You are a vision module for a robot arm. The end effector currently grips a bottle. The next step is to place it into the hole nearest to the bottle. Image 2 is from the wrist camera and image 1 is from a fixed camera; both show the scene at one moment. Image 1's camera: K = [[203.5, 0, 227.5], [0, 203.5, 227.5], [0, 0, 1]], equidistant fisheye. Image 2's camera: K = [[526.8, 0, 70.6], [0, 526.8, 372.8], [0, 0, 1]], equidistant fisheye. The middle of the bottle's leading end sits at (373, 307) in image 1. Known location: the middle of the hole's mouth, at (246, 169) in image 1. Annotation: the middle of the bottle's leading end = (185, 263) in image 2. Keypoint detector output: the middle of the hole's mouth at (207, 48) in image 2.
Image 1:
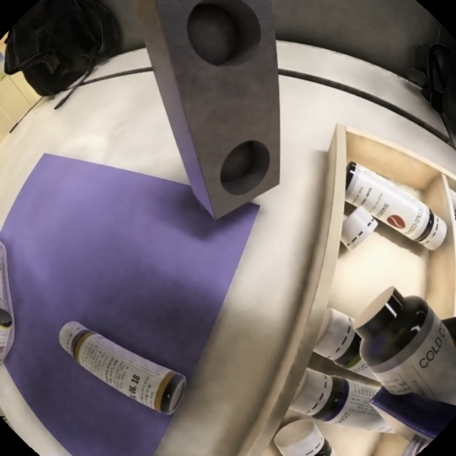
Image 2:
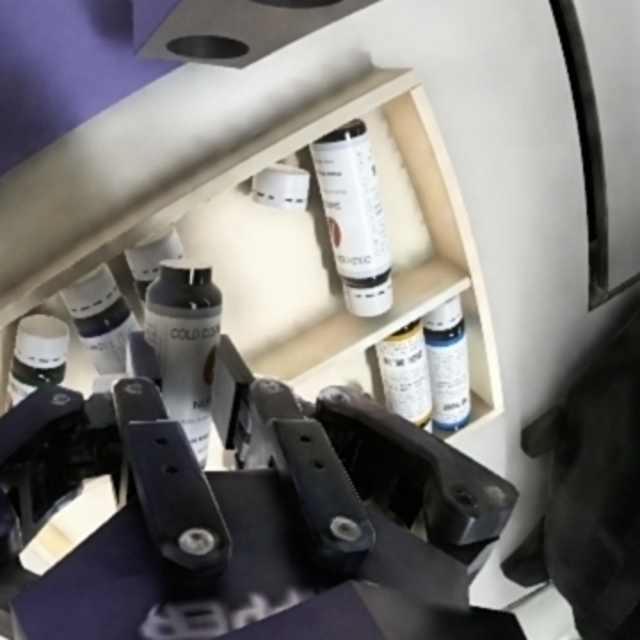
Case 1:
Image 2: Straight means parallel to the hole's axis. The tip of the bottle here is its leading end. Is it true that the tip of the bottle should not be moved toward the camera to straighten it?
Yes

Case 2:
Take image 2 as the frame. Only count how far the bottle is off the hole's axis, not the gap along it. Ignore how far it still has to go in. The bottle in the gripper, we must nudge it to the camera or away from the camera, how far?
To the camera, 3 mm.

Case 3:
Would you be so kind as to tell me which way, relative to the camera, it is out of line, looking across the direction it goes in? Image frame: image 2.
Away from the camera
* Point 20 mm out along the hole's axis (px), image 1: (281, 194)
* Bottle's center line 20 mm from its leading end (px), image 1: (411, 352)
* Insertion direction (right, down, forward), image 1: [-0.53, -0.61, 0.59]
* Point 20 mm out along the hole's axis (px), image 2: (208, 112)
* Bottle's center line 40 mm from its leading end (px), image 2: (179, 385)
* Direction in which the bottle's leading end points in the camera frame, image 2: [-0.01, -0.92, -0.38]
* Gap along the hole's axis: 66 mm
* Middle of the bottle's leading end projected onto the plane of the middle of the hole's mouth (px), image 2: (189, 49)
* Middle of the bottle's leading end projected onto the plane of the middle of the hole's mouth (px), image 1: (239, 181)
